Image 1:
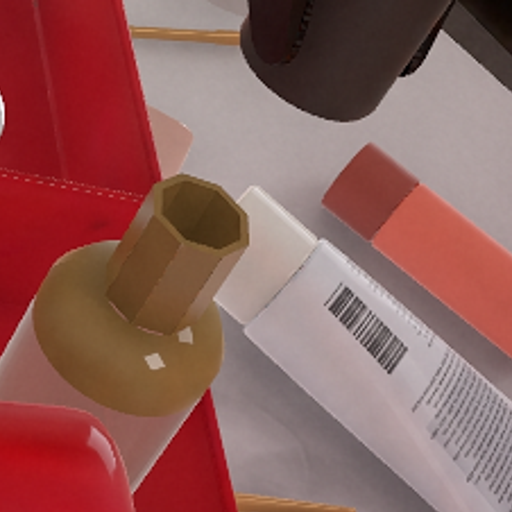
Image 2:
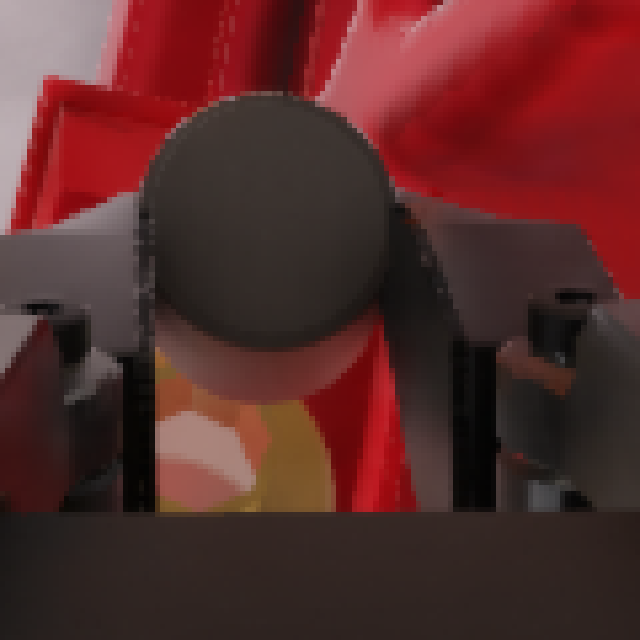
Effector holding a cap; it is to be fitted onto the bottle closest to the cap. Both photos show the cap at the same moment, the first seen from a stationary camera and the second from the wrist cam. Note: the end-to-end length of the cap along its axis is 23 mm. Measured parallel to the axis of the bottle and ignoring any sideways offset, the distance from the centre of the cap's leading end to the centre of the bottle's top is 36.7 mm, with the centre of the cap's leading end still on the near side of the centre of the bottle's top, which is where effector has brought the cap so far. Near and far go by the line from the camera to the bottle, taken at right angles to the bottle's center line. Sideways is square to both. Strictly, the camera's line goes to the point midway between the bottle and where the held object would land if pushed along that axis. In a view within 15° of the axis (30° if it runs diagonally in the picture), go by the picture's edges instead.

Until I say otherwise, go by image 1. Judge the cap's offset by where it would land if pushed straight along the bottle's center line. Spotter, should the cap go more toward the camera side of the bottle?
No
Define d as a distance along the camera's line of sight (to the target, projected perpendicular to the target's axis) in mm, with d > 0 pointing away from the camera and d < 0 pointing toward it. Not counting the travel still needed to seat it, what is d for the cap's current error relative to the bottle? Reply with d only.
-7
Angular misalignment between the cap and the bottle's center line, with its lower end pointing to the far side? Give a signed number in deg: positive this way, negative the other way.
-3.0
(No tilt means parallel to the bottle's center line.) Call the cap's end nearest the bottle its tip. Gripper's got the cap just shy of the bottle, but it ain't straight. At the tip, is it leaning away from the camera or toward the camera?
Toward
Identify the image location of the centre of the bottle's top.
(201, 214)
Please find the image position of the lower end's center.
(306, 70)
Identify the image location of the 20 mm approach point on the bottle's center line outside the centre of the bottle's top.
(258, 124)
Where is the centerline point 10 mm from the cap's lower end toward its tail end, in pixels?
(342, 15)
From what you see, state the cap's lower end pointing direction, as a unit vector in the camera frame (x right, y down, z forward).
[-0.41, 0.64, 0.65]
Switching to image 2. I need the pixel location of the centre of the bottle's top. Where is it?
(197, 439)
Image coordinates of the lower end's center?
(259, 283)
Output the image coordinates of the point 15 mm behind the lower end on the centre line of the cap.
(265, 241)
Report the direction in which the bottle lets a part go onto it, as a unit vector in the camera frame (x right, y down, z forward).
[-0.03, 0.46, 0.89]
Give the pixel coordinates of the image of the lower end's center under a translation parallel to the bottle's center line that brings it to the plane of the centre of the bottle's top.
(231, 380)
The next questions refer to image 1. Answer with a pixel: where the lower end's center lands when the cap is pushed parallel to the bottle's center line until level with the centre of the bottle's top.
(196, 242)
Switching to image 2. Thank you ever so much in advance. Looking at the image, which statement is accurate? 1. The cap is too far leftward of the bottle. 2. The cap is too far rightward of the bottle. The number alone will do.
2
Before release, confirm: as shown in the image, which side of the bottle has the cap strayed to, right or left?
Right
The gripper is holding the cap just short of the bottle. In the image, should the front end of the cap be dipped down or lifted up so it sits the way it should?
down
